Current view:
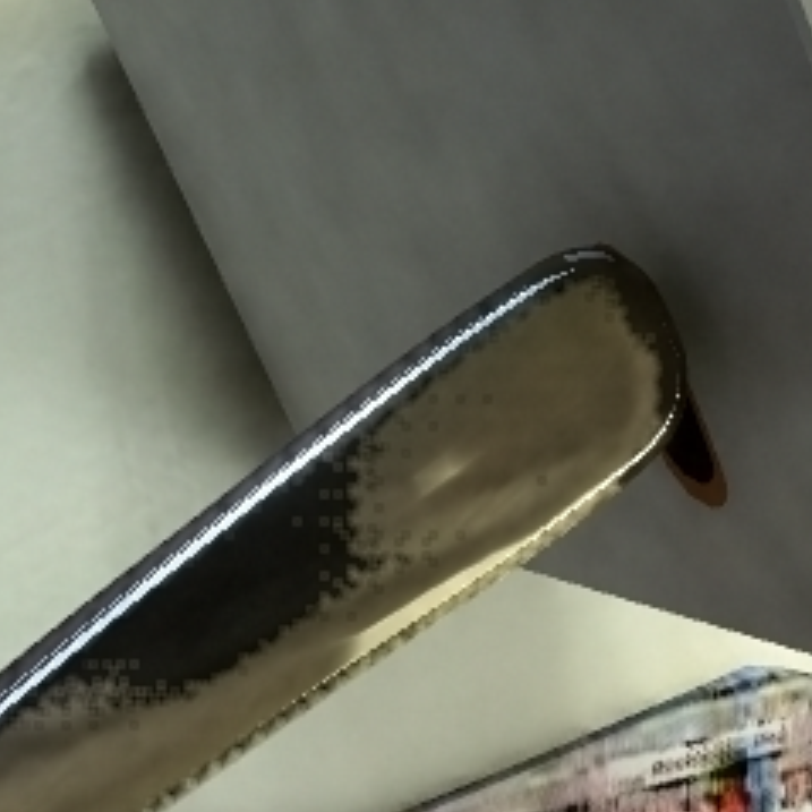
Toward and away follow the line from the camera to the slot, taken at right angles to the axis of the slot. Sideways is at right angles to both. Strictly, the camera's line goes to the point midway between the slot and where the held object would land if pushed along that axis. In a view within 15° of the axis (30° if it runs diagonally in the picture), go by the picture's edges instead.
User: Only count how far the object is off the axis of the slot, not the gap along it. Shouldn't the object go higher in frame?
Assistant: No
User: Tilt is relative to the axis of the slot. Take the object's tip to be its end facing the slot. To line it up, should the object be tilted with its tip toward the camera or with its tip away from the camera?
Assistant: Tilt it 5° with its tip away from the camera.
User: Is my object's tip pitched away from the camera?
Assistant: No.
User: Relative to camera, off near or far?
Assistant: Near
